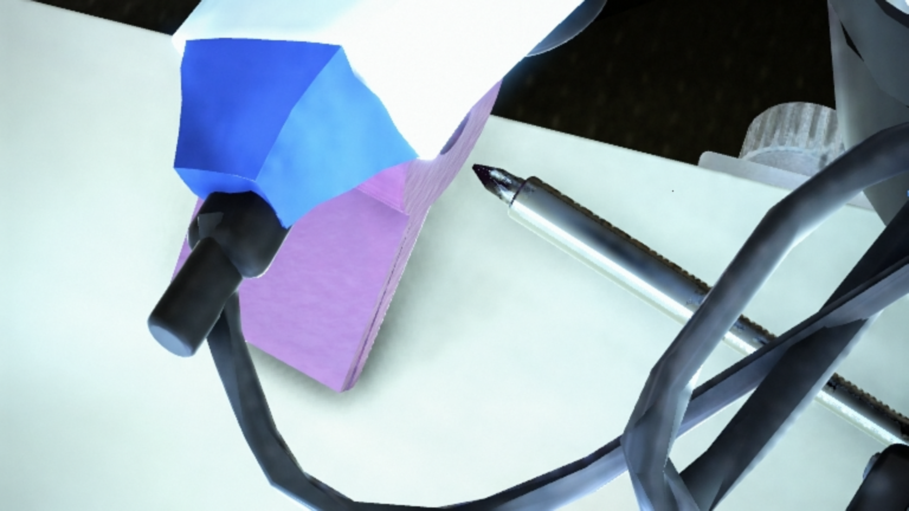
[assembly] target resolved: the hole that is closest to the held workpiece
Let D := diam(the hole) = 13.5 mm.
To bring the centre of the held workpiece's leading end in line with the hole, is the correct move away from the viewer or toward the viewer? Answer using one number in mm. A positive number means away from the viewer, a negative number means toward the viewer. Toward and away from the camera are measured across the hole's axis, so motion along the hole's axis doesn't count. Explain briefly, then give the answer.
Leading end at (473, 165), hole at (456, 123)
Gap along the axis ≈ 6.0 mm
Pushed straight in, it lands at (447, 152)
Its miss has a component of 4.8 px away from the viewer
Scale that way ≈ 1.36 px/mm
Offset = 4.8 / 1.36 = 3.5 mm
=> -3.5
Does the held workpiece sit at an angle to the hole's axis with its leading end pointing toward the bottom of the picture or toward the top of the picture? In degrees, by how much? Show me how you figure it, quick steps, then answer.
Leading end at (473, 165)
50 mm back along its center line: (688, 300)
If it were straight, that would be at (698, 281)
The difference has a component of 21.6 px toward the bottom of the picture
At about 5.23 px/mm, that's 21.6 / 5.23 = 4.1 mm
Its tail end leans asin(4.1 / 50) = 5° that way, so its leading end points toward the top of the picture
=> Up, 5 degrees
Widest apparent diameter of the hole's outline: 69 px
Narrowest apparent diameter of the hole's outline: 18 px
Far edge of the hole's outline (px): (464, 128)
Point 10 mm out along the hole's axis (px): (500, 146)
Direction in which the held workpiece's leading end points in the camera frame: [-0.82, -0.53, 0.22]
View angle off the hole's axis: 74 degrees
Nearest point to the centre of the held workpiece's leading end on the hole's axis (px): (482, 137)
